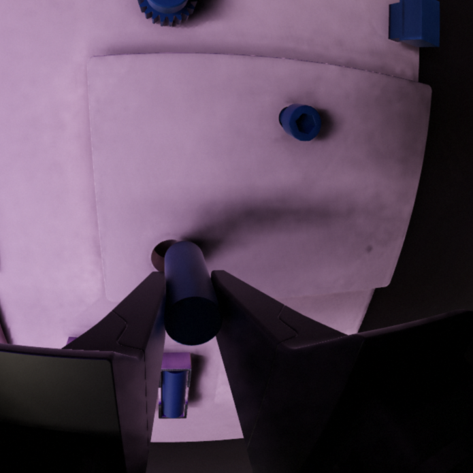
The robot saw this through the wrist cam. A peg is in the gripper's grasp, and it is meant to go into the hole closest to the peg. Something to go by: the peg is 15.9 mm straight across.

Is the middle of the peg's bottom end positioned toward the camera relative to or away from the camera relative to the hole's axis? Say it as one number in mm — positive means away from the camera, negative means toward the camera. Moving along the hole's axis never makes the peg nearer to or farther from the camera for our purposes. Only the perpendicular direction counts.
-1.7
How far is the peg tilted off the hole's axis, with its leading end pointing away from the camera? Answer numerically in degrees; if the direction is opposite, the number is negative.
10
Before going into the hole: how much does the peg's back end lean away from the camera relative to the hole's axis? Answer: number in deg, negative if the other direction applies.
-10
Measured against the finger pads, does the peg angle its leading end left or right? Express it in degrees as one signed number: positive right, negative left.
1
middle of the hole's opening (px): [171, 257]
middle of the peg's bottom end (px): [183, 258]
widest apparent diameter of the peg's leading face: 39 px
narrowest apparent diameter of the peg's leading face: 36 px
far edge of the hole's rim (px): [173, 274]
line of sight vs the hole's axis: 31 deg
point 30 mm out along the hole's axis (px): [173, 302]
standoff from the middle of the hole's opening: 4.4 mm
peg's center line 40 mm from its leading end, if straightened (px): [191, 325]
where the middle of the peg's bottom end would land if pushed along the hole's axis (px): [183, 253]
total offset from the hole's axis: 5.3 mm
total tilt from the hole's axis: 10 deg
